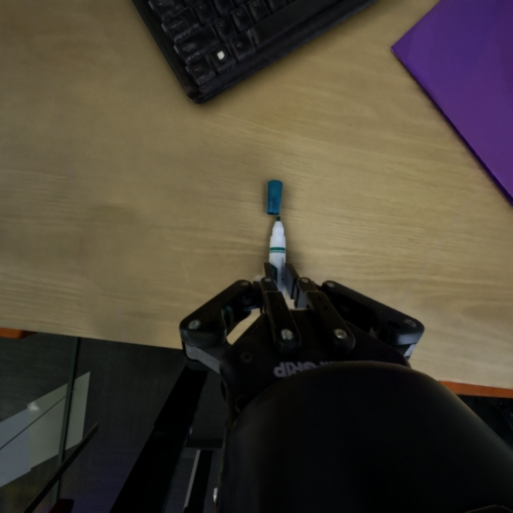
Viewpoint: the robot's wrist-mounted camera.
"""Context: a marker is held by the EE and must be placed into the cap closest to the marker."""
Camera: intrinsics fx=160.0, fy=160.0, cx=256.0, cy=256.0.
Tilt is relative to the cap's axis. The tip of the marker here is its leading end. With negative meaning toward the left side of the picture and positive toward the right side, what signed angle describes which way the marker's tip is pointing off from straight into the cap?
-2°
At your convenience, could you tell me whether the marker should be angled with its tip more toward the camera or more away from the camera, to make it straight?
Toward
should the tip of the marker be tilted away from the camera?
no
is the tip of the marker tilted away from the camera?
yes
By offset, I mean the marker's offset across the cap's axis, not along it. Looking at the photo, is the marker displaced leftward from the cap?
No
